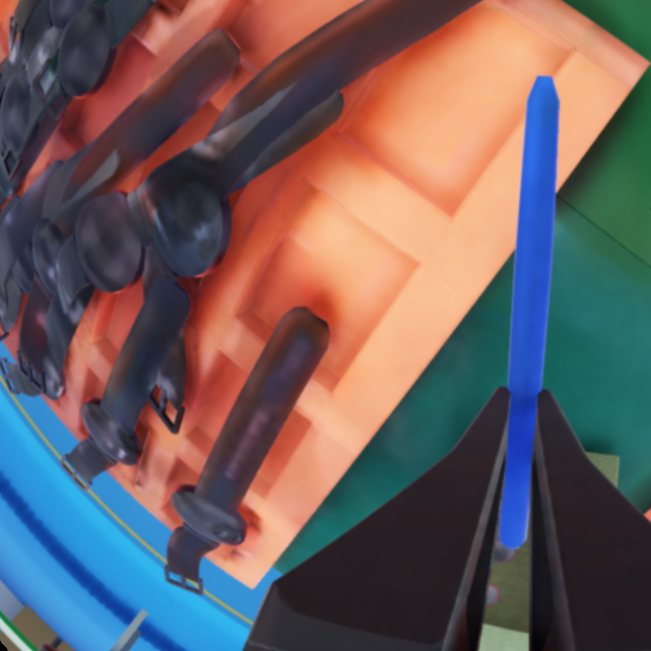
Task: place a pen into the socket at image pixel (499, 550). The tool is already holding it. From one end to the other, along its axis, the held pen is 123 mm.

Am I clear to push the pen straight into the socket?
No. Shift the pen 3 mm to the left and 9 mm further from the camera. Then guide it straight in.
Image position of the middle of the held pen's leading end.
[512, 542]
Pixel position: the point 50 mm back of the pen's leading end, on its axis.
[522, 405]
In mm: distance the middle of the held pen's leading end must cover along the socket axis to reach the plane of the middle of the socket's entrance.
15 mm
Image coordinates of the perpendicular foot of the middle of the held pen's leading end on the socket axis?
[502, 520]
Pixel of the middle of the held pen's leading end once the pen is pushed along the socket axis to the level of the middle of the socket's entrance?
[508, 572]
